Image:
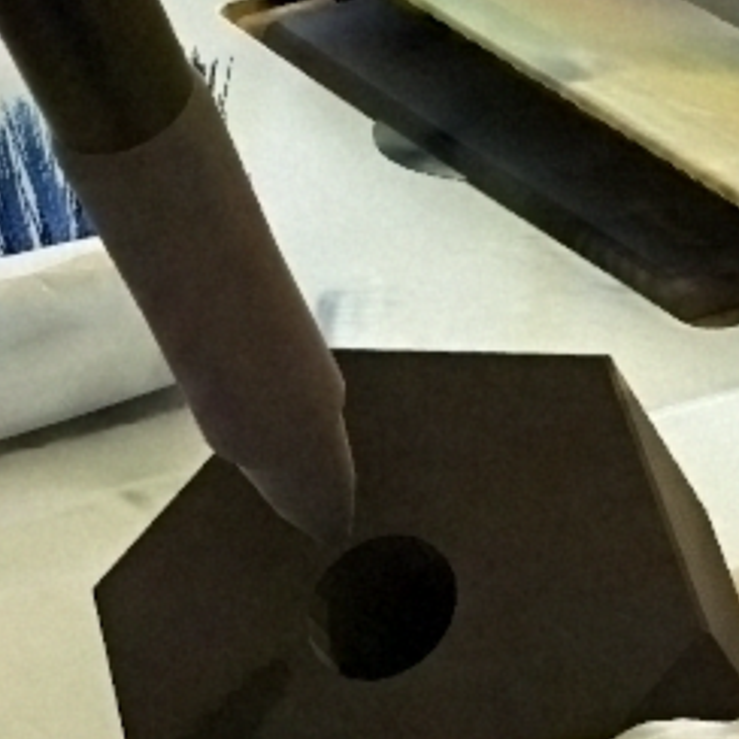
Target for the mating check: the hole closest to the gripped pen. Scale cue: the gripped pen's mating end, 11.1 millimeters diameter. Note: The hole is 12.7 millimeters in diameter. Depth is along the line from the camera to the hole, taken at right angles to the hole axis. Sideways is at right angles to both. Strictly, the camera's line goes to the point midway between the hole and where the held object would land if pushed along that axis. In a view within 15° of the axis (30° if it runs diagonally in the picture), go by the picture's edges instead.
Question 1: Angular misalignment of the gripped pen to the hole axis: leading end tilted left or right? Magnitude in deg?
left, 10°

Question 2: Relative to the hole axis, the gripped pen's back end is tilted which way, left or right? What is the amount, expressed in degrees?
right, 10°

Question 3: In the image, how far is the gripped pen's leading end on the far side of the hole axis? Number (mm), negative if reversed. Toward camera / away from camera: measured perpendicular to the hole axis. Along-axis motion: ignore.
4.0

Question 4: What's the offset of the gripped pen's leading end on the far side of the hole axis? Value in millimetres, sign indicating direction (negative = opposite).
4.0

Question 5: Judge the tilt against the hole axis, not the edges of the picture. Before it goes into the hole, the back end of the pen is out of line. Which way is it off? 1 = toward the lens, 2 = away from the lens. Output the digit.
2

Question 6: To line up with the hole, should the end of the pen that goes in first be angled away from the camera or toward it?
away
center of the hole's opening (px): (381, 606)
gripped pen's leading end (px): (335, 532)
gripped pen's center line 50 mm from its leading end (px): (110, 76)
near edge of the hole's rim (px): (425, 657)
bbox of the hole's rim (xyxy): [307, 534, 456, 681]
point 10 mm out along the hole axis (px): (330, 549)
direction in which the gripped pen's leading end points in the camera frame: [0.28, 0.57, 0.77]
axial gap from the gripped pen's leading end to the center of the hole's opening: 5.9 mm
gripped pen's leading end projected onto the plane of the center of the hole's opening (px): (364, 566)
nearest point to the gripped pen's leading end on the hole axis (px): (351, 573)
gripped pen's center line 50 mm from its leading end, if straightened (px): (22, 173)
